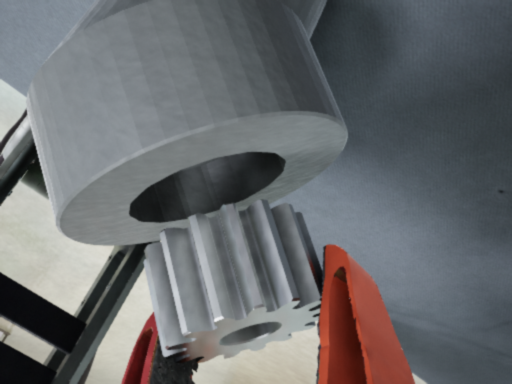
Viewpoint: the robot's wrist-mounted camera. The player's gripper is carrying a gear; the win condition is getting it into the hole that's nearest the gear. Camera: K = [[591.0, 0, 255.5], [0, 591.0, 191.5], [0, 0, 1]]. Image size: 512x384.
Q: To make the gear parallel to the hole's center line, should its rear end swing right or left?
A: Right
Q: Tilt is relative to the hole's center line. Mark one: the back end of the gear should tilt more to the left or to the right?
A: right
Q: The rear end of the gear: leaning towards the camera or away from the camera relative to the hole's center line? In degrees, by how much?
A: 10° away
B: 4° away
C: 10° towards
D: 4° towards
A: C
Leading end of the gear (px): (224, 240)
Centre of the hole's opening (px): (209, 190)
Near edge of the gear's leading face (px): (213, 206)
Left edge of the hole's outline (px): (130, 216)
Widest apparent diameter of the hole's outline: 163 px
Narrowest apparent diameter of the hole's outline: 50 px
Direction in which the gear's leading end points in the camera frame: [-0.27, -0.86, 0.44]
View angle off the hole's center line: 72°
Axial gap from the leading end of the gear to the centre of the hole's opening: 14 mm
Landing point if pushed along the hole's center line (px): (207, 190)
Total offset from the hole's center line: 0 mm
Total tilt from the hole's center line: 10°
